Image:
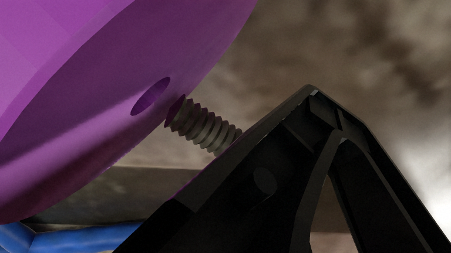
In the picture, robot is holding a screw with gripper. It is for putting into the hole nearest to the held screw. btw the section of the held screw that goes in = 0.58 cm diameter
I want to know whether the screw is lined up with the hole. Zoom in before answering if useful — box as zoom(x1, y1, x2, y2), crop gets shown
zoom(130, 50, 300, 220)
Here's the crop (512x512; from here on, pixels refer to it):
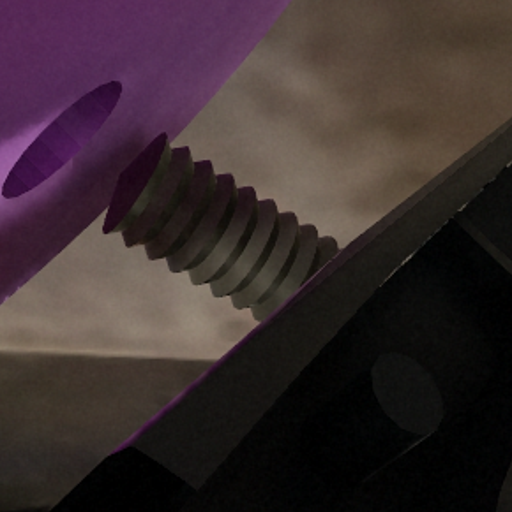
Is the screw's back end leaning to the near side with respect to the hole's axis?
No
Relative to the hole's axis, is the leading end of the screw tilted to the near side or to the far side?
Near side
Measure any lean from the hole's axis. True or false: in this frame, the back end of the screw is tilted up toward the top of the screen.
True
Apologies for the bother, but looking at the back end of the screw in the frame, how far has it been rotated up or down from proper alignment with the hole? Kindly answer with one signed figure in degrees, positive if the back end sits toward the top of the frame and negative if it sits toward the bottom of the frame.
+14°
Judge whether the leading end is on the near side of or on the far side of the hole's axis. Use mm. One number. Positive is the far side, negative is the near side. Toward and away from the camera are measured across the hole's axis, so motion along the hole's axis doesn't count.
6.7
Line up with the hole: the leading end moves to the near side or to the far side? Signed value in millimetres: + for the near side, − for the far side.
6.7
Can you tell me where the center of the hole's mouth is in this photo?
(63, 140)
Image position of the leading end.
(119, 174)
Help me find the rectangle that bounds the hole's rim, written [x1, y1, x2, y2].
[1, 81, 121, 198]
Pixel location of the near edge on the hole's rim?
(47, 125)
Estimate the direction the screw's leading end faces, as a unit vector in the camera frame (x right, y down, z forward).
[-0.80, -0.49, -0.34]
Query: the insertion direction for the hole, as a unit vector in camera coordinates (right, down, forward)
[-0.72, -0.70, 0.01]
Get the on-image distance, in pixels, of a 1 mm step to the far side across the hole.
5.9
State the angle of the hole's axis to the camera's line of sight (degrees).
76
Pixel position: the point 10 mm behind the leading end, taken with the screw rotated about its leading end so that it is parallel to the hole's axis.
(267, 318)
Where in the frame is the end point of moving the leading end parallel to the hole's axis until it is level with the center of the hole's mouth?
(98, 153)
